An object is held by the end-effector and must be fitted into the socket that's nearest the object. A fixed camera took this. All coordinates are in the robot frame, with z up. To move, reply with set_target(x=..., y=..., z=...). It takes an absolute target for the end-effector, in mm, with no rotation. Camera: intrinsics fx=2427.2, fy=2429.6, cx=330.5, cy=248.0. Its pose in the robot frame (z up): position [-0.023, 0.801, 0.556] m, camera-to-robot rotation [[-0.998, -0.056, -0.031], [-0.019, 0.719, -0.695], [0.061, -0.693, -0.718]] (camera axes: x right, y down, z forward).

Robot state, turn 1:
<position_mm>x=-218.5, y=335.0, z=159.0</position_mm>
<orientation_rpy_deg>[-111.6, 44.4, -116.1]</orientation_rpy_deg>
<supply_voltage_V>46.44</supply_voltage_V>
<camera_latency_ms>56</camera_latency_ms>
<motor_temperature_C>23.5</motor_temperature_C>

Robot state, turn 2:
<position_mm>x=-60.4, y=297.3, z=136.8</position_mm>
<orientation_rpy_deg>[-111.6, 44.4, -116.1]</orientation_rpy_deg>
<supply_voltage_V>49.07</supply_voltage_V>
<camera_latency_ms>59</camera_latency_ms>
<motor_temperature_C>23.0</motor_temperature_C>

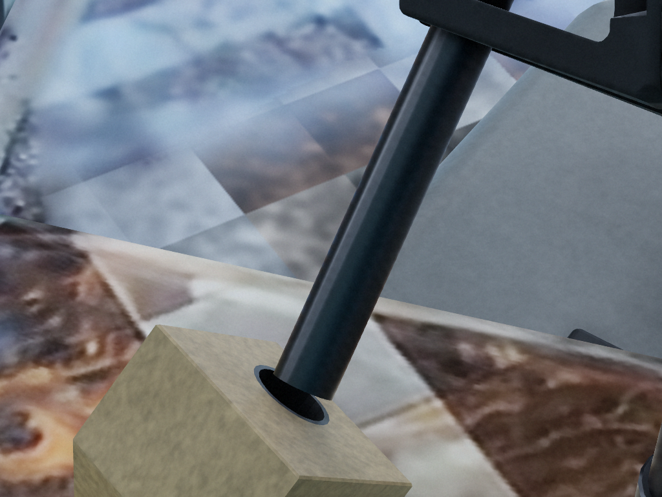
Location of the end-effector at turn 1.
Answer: x=-218.5, y=335.0, z=159.0
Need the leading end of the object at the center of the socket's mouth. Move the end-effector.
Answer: set_target(x=-57.6, y=295.4, z=130.9)
